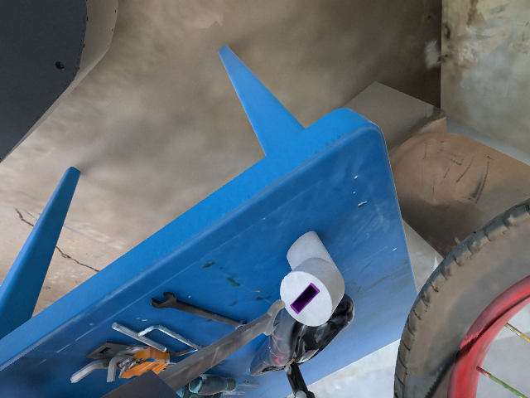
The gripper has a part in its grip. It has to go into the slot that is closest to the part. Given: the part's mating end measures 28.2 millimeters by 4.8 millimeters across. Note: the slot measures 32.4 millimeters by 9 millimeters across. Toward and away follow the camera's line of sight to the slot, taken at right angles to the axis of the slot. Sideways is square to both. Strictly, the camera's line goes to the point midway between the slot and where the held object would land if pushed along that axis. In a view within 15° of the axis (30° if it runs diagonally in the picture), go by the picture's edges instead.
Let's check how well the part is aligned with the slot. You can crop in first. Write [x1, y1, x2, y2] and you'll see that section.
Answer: [200, 228, 370, 398]
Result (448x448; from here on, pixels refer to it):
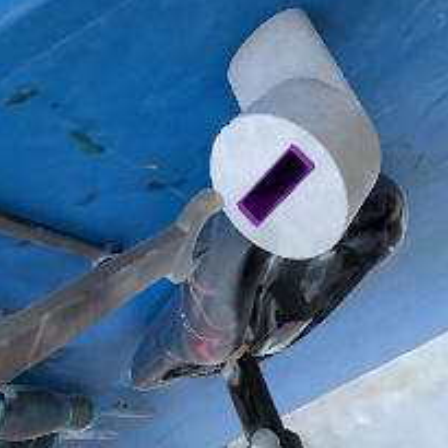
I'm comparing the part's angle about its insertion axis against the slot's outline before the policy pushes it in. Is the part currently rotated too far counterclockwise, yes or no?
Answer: Yes.
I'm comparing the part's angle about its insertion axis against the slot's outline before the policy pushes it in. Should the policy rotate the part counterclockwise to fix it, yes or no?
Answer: No.
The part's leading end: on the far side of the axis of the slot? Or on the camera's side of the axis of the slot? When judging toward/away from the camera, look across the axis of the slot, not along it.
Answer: Far side
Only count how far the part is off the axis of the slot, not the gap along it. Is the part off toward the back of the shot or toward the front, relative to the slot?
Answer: Toward the back
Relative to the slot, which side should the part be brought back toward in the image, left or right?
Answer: Right
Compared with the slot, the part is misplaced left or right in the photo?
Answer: Left
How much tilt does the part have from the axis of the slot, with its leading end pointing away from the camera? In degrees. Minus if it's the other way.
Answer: 16
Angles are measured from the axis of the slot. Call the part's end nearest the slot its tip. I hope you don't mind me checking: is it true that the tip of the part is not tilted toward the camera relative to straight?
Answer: Yes
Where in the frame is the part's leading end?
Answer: [210, 224]
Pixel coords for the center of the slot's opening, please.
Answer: [274, 186]
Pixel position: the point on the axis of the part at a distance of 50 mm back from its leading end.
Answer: [128, 275]
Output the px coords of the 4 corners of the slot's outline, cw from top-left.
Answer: [290, 149], [310, 169], [258, 222], [240, 202]
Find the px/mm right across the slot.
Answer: 3.1
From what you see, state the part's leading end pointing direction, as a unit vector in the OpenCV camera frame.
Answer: [0.47, 0.15, 0.87]
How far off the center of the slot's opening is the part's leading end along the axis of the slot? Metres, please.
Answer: 0.029 m
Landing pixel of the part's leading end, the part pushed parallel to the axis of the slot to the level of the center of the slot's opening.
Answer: [251, 182]
